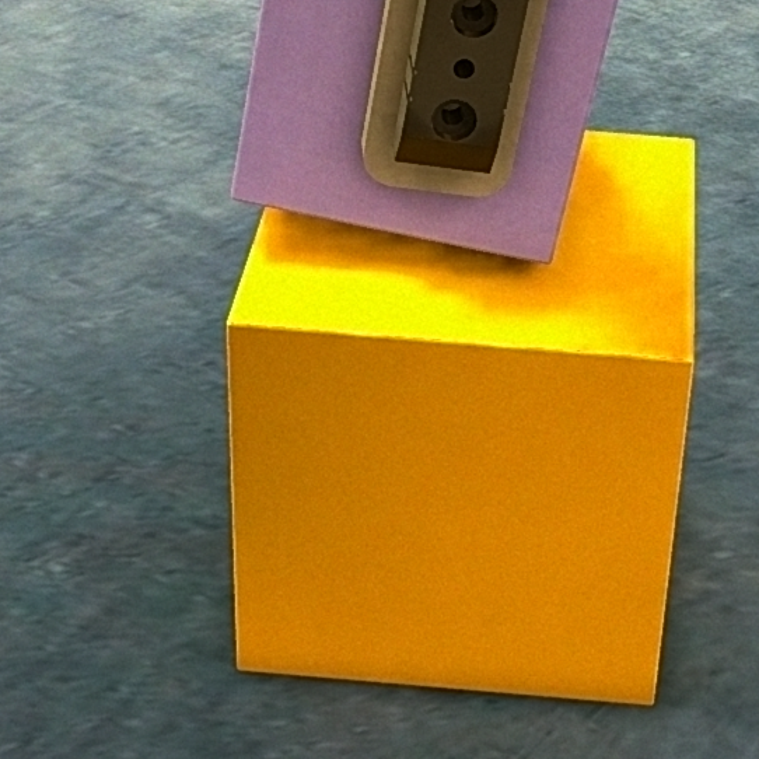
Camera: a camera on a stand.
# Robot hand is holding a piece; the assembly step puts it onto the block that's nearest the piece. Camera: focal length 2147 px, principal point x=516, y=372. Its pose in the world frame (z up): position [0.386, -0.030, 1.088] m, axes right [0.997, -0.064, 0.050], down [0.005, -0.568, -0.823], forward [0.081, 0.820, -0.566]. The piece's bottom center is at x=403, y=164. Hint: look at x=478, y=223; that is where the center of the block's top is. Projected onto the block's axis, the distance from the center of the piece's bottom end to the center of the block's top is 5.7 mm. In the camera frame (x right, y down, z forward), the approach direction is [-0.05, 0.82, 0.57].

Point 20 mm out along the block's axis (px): x=484, y=112
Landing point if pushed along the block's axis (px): x=403, y=195
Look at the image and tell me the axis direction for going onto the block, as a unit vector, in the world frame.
[0.00, 0.00, -1.00]
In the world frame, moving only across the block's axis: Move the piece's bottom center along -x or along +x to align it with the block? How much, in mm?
12 mm +x
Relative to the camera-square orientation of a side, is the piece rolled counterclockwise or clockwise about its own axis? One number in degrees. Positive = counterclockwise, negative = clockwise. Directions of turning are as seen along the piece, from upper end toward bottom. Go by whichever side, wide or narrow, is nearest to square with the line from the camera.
1
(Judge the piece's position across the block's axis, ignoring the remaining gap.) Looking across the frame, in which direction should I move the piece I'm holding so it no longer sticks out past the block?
To the right.
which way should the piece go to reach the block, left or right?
right
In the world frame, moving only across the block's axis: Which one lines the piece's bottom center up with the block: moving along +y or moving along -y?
-y
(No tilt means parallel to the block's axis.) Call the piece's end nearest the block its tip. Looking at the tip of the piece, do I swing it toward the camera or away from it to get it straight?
Away
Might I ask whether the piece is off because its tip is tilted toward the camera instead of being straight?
Yes
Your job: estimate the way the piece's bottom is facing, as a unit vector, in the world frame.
[-0.16, -0.05, -0.98]
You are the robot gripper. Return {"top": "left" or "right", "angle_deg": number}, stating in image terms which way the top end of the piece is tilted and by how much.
{"top": "right", "angle_deg": 9}
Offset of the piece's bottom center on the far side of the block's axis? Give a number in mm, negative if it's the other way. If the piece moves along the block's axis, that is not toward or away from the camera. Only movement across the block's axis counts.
8
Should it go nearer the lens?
Yes
